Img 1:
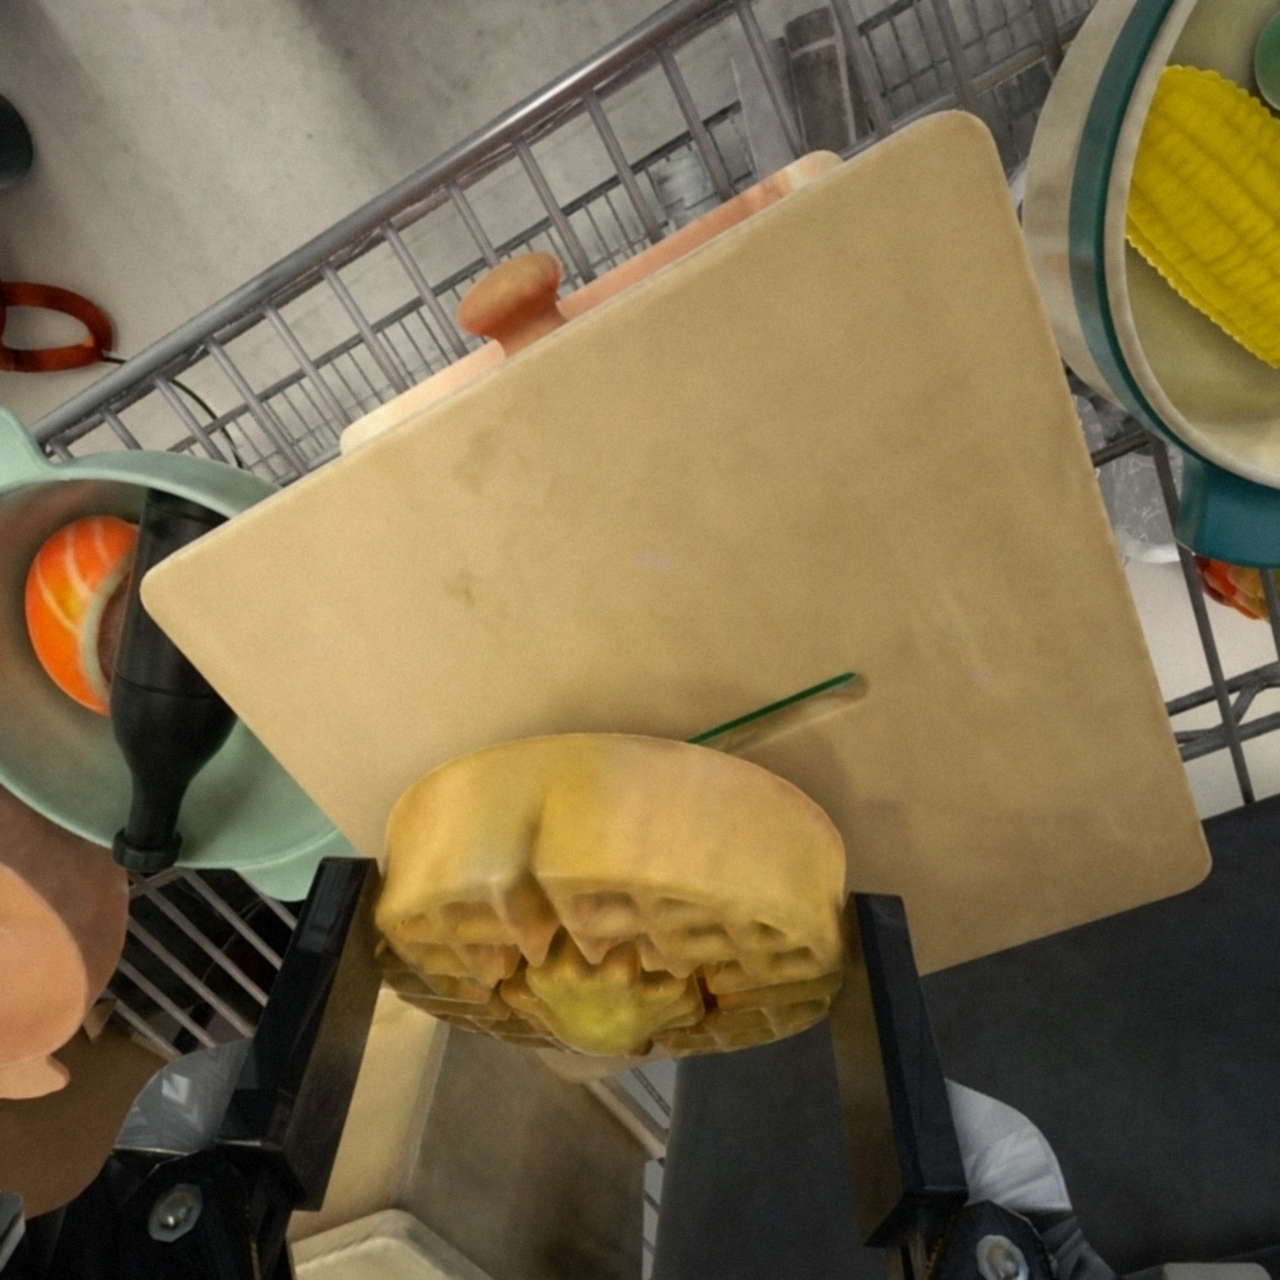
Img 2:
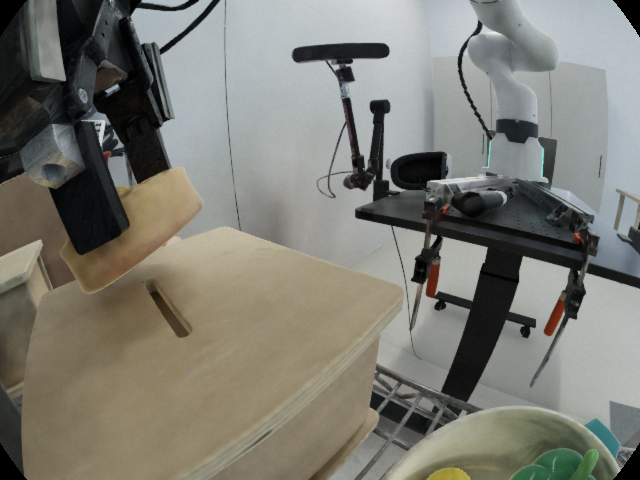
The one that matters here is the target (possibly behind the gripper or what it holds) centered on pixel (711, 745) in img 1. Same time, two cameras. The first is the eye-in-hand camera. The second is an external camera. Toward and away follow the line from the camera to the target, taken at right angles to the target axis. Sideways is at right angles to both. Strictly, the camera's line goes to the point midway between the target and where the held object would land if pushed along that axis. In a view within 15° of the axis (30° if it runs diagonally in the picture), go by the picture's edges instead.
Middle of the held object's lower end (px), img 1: (615, 852)
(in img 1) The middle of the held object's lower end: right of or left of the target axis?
Left
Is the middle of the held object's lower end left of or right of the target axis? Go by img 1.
Left
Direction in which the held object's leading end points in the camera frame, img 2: [0.38, 0.82, 0.43]
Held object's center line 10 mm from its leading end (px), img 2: (132, 228)
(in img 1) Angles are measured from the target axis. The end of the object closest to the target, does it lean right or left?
It leans right.
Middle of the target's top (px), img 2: (163, 300)
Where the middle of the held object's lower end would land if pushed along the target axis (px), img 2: (155, 284)
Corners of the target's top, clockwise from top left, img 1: (116, 585), (982, 82), (1221, 882), (567, 1095)
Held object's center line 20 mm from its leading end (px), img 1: (605, 974)
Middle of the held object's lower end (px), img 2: (143, 246)
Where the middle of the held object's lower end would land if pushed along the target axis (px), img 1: (621, 777)
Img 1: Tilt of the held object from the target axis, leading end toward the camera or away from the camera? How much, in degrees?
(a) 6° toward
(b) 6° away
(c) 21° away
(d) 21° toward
d
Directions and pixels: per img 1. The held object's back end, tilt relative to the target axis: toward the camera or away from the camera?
Away
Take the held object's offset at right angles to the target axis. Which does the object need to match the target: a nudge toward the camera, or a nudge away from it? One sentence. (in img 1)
It needs a nudge toward the camera.
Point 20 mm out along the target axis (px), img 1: (717, 816)
